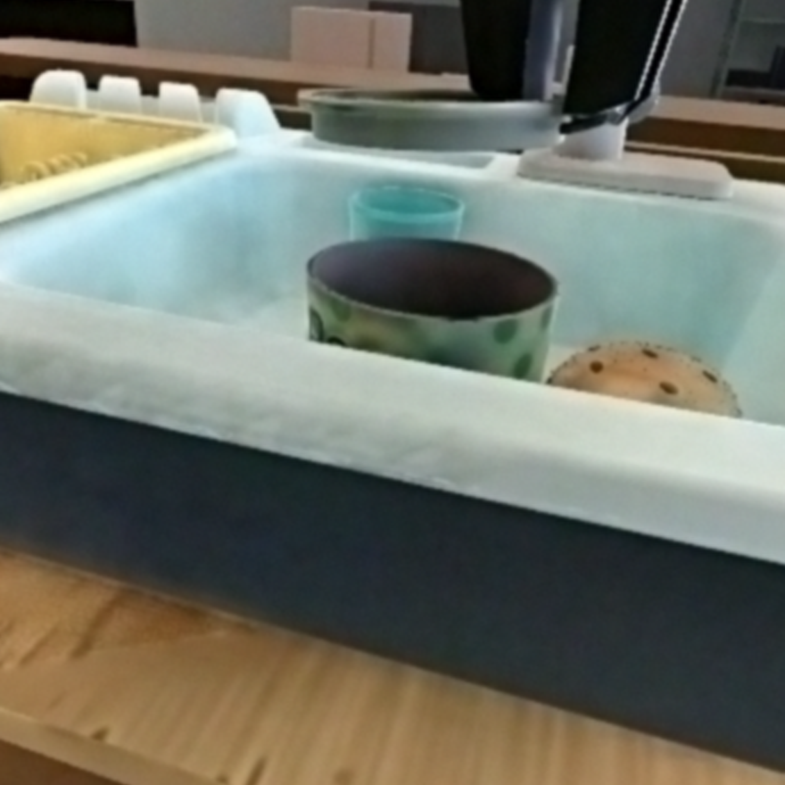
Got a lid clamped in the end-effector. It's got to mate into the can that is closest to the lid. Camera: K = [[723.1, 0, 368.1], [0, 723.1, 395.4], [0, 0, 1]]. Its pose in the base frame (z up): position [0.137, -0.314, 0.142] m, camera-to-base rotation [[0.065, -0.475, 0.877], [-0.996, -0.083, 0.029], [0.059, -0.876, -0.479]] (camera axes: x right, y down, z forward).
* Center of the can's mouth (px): [432, 272]
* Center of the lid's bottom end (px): [436, 137]
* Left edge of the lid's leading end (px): [314, 134]
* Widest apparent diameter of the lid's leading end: 250 px
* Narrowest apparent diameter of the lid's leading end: 26 px
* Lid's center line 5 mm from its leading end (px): [437, 114]
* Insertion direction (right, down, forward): [-0.06, 0.88, 0.48]
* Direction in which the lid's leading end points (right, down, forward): [-0.01, 0.90, 0.43]
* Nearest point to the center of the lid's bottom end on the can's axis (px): [445, 141]
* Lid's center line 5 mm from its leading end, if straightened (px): [438, 114]
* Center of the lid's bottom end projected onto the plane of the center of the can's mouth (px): [423, 265]

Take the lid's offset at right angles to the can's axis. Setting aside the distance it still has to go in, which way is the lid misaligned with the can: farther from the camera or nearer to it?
Farther

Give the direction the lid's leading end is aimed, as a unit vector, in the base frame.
[-0.06, -0.05, -1.00]

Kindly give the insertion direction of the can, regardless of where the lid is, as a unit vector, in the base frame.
[0.00, 0.00, -1.00]

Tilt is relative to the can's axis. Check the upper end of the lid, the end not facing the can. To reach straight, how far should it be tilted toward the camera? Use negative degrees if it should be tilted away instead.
3°

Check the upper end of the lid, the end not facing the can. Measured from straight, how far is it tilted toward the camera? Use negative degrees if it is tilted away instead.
-3°

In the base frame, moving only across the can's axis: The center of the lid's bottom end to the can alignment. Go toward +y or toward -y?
-y

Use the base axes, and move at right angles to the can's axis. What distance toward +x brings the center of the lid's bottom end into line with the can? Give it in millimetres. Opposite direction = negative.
-5.0

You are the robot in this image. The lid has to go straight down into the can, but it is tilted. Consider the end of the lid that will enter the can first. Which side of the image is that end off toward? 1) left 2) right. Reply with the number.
2

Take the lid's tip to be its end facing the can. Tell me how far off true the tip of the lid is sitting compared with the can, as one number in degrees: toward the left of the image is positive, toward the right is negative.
-3°
